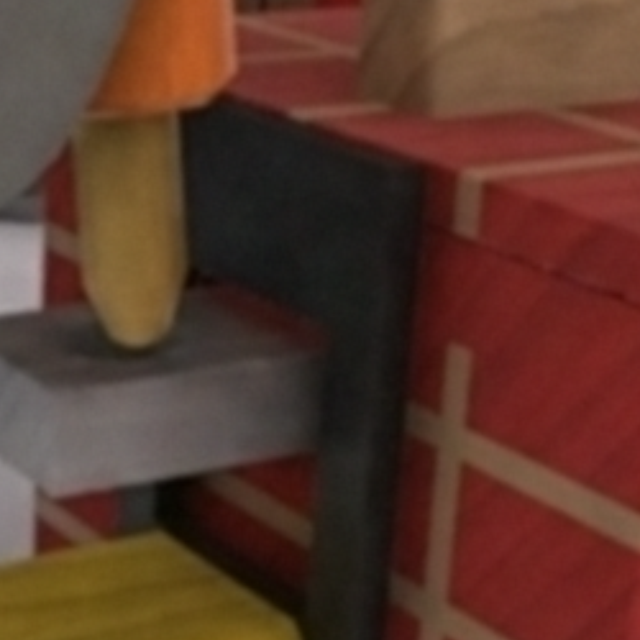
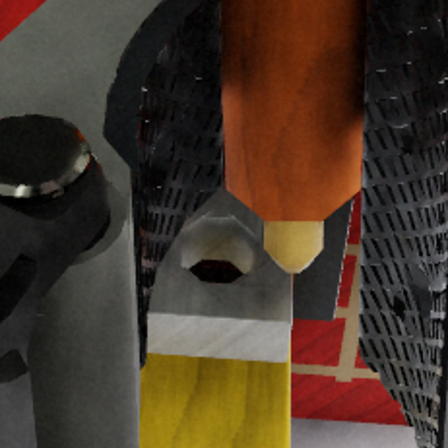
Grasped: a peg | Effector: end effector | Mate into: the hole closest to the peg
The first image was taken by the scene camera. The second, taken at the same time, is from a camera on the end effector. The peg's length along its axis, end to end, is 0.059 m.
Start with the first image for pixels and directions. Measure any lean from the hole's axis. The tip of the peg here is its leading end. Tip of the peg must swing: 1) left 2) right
1

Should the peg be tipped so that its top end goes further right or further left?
right

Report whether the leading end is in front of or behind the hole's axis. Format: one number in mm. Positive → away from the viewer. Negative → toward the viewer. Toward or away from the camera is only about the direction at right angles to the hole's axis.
-8.3

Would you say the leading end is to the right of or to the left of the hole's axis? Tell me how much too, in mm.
Right, 1.6 mm

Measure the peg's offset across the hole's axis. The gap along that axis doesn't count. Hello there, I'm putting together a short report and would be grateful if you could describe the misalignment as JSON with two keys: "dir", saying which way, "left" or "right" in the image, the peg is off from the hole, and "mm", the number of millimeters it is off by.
{"dir": "right", "mm": 1.6}

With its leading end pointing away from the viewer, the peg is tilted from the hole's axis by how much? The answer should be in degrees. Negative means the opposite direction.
-1.6

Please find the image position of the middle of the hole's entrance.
(114, 338)

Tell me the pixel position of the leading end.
(139, 338)

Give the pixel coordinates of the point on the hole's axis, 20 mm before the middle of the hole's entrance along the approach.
(127, 37)

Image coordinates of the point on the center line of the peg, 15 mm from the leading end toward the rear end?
(122, 99)

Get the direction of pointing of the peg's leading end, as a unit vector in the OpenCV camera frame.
[0.08, 0.95, 0.29]

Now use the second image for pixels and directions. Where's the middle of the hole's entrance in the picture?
(217, 250)

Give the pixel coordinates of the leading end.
(293, 261)

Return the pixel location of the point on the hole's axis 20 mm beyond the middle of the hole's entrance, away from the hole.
(228, 121)

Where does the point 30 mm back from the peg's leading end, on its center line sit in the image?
(292, 74)

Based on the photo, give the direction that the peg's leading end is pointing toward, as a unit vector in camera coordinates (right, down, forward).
[0.06, 0.70, 0.71]

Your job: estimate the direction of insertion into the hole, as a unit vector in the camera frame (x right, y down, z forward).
[-0.03, 0.75, 0.66]

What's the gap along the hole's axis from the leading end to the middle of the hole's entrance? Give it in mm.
2.7 mm

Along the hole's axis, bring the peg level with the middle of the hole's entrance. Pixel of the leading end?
(291, 277)

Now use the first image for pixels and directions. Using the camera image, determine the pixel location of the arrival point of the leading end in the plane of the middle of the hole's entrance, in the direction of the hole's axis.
(137, 379)

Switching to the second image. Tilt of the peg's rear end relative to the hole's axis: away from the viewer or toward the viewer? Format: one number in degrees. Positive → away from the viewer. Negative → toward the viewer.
-5.1

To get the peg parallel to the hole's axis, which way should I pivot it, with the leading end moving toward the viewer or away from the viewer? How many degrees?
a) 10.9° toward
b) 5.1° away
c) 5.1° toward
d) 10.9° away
c

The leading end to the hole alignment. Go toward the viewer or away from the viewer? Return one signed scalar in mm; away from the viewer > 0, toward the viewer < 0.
2.5
